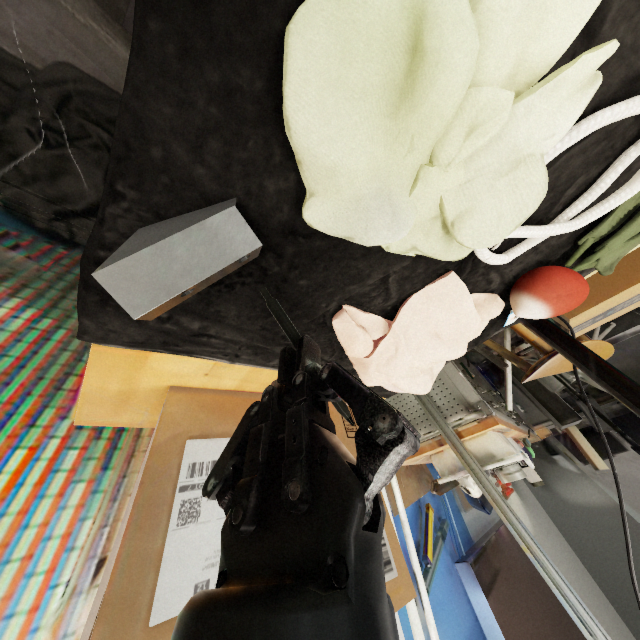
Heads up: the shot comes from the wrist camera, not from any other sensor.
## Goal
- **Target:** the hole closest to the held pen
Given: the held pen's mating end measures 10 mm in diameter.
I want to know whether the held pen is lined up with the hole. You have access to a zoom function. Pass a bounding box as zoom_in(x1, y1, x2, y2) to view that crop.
zoom_in(200, 220, 300, 320)
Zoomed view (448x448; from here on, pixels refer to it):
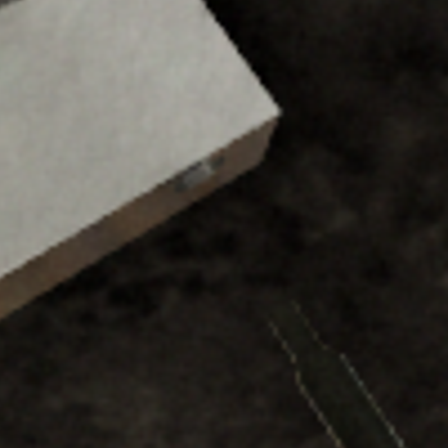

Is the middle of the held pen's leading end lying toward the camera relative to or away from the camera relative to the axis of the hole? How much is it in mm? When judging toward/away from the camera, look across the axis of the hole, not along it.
Can't tell exactly from this view: probably between 9.0 mm toward and 7.0 mm away. A closer look or another angle would help.

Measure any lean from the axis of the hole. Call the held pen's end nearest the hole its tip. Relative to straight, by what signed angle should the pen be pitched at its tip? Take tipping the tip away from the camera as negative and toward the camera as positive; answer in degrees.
+8°

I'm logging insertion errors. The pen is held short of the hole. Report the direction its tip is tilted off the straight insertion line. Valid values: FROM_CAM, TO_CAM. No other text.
FROM_CAM
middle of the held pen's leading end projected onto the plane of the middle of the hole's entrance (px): (187, 186)
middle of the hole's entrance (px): (200, 174)
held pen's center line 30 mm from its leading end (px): (368, 442)
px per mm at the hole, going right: 5.6
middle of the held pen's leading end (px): (280, 310)
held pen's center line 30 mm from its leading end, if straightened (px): (375, 437)
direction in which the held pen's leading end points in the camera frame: [-0.55, -0.83, -0.07]
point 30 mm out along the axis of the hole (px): (303, 312)

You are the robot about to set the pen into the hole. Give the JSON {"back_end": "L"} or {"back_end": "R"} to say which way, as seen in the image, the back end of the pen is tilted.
{"back_end": "L"}

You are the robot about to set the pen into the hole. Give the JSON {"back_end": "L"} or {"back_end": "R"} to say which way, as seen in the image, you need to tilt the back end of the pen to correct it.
{"back_end": "R"}
